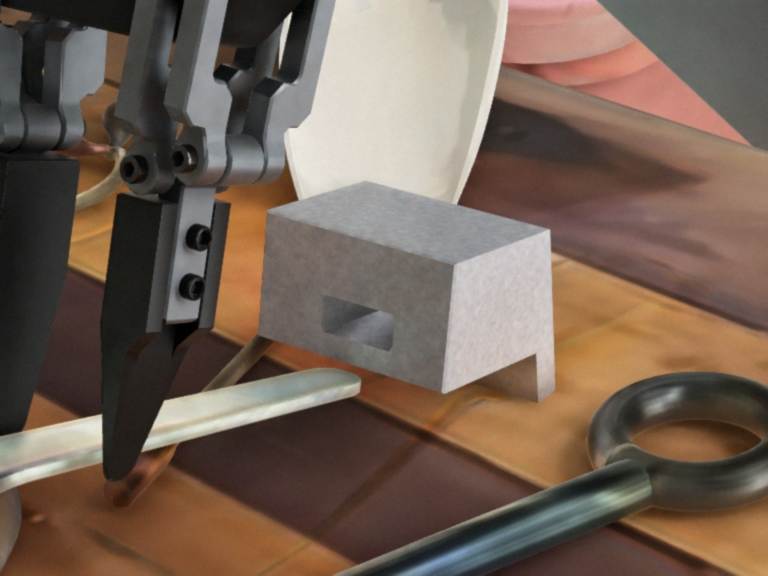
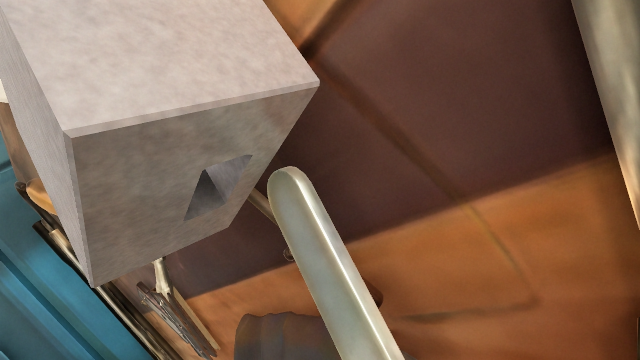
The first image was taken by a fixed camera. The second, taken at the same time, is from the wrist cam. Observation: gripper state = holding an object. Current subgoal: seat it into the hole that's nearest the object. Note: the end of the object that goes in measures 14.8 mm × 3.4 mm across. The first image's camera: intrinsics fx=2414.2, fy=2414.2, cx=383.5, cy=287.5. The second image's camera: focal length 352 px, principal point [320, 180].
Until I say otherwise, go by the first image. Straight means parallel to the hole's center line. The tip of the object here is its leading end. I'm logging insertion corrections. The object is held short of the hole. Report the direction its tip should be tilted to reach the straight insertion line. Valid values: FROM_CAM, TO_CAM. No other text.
FROM_CAM

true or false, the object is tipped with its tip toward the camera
true

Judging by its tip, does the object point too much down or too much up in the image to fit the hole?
down

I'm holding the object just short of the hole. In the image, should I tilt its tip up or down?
Up

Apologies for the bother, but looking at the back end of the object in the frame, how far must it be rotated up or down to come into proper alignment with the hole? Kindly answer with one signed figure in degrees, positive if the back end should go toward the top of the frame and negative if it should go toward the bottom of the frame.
-6°

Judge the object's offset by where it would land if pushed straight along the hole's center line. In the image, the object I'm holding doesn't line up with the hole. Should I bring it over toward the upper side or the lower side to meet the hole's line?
upper

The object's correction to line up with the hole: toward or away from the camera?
Toward

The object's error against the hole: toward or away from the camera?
Away
